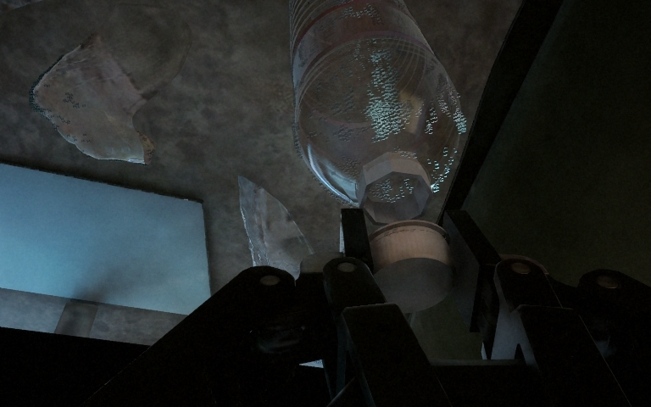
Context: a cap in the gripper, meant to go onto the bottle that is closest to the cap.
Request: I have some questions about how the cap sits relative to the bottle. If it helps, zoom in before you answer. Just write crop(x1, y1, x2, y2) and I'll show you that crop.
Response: crop(310, 140, 490, 320)
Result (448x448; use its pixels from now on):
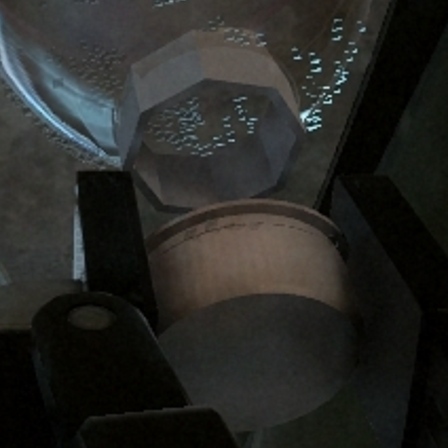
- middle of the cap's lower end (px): [233, 281]
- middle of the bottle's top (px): [214, 152]
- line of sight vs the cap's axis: 50°
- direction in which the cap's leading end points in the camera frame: [-0.08, -0.67, 0.73]
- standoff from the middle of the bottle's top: 17 mm
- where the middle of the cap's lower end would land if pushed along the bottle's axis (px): [211, 194]
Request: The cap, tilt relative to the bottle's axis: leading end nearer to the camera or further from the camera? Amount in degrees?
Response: nearer, 3°
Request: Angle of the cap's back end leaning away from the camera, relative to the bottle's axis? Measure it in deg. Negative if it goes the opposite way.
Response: 3
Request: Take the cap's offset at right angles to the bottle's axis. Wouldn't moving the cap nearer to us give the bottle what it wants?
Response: Yes
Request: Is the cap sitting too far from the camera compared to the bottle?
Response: Yes
